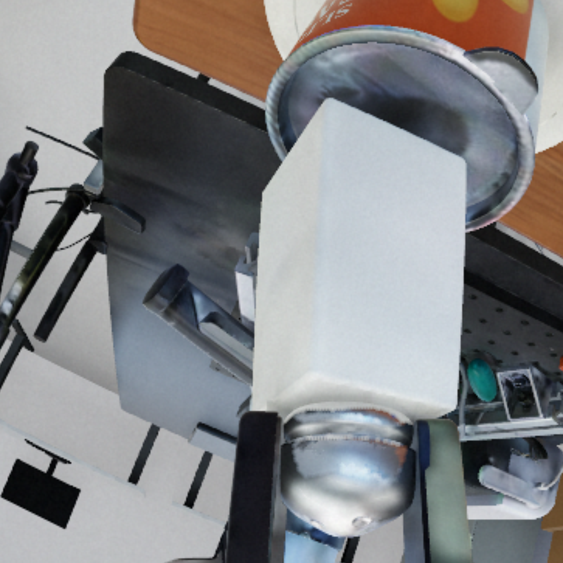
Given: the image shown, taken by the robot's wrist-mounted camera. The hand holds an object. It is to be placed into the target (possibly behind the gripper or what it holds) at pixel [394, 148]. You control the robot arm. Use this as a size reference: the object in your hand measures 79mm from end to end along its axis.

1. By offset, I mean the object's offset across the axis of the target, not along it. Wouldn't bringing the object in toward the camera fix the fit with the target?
Yes
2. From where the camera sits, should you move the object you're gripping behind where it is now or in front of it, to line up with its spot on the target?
In front
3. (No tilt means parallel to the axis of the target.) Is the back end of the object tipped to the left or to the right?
right
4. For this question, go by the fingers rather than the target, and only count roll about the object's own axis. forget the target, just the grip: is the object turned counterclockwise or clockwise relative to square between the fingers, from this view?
clockwise
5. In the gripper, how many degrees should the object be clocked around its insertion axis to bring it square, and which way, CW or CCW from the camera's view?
25° CCW
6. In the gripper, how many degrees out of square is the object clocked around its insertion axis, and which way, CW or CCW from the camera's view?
25° CW
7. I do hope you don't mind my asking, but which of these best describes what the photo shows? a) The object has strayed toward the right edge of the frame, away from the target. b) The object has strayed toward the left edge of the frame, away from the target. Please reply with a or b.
b
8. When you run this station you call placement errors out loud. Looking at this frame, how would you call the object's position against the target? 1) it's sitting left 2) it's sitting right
1
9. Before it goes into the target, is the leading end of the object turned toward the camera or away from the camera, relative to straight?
away
